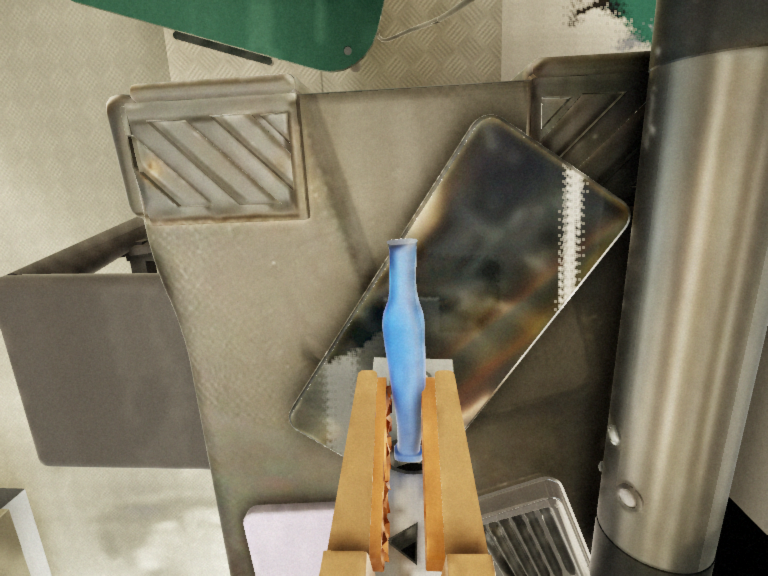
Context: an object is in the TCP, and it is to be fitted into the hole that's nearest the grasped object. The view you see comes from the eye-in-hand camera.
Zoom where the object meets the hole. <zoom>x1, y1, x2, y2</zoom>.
<zoom>340, 380, 440, 480</zoom>
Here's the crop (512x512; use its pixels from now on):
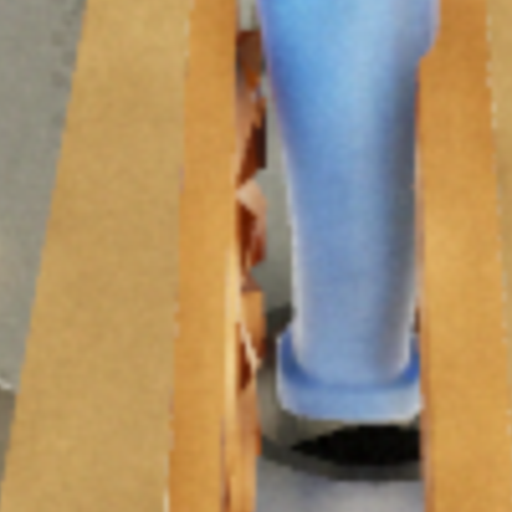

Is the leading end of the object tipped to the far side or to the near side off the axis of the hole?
Near side

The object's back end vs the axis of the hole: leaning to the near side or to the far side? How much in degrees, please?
Far side, 2°

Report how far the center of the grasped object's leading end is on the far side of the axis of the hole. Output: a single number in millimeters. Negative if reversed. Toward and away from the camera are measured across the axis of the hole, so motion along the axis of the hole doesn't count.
-1.7

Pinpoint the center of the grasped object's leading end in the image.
(351, 407)

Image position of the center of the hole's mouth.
(354, 379)

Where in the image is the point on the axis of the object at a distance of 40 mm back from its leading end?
(336, 77)

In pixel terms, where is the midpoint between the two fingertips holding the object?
(340, 44)

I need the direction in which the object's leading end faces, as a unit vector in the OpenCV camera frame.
[0.06, 0.67, 0.74]

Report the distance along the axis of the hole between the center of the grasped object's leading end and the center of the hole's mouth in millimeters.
0.4 mm

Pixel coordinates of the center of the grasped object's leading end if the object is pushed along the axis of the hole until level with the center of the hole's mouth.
(351, 410)
